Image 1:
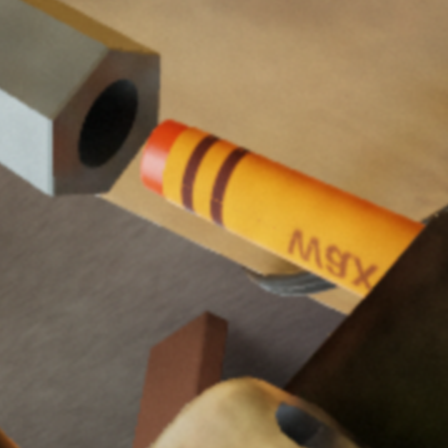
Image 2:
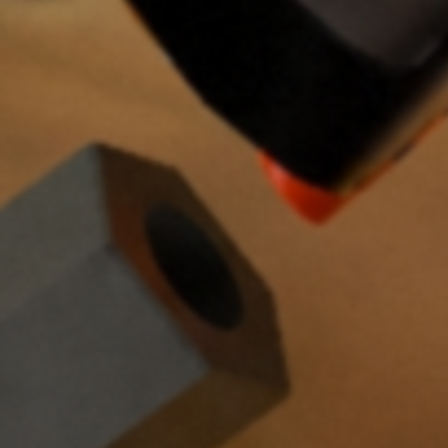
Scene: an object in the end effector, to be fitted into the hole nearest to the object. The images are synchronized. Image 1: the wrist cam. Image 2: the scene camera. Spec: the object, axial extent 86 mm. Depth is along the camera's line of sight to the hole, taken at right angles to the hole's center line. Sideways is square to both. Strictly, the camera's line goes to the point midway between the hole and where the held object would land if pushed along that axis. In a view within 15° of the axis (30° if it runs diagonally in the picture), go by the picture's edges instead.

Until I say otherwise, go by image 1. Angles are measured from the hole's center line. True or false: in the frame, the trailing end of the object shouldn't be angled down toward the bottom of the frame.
False
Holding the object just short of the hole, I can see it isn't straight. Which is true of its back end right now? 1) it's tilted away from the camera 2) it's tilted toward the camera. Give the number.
2
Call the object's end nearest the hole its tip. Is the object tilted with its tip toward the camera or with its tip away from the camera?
It's tilted 8° with its tip away from the camera.
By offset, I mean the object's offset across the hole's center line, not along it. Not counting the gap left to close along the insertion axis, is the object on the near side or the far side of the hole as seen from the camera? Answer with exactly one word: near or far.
near
